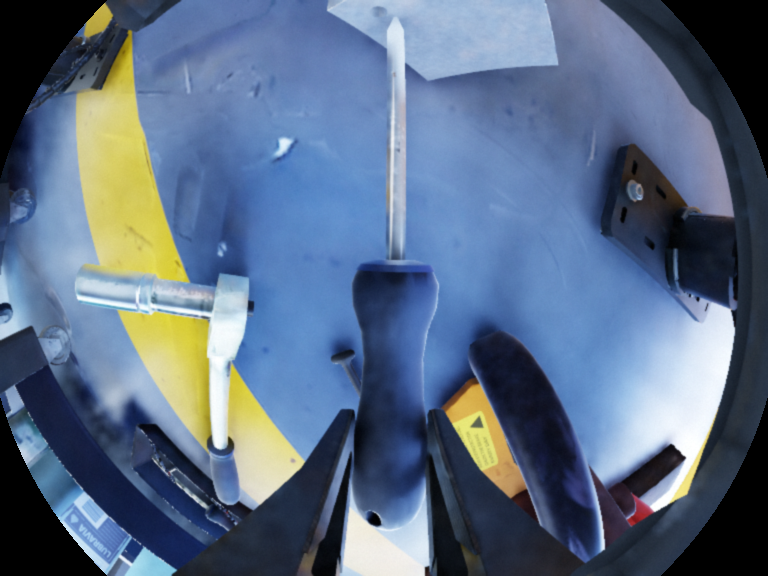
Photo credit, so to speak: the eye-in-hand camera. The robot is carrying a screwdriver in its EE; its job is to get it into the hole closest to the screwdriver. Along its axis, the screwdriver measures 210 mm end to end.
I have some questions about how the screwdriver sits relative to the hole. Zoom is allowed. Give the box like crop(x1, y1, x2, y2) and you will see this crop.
crop(350, 0, 450, 100)
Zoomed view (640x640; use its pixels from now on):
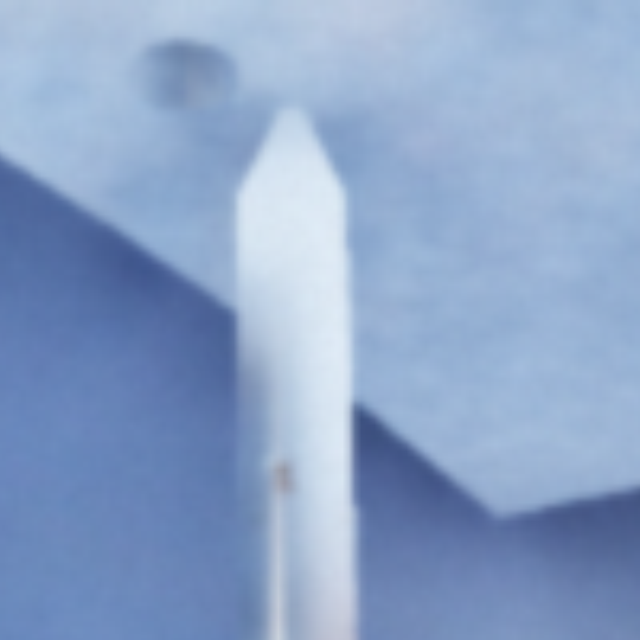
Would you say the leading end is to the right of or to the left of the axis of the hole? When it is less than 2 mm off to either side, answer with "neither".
right
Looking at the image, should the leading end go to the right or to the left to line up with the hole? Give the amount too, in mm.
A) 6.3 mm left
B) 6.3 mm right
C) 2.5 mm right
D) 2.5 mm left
A
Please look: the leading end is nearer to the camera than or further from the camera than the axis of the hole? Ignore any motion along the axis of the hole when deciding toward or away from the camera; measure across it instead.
further
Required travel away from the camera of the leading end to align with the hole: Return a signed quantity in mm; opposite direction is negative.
-3.4
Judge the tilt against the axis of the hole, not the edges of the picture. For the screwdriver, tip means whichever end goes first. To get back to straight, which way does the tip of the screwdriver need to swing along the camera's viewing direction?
Toward the camera
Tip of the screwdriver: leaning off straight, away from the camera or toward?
Away
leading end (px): (290,114)
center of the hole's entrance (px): (181,76)
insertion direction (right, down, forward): [0.01, -0.97, -0.24]
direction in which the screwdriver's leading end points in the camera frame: [0.01, -0.99, -0.13]
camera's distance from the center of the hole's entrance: 12.0 cm
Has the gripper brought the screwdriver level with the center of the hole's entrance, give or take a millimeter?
yes
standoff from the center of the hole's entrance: 0.4 mm
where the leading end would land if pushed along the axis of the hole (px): (290,110)
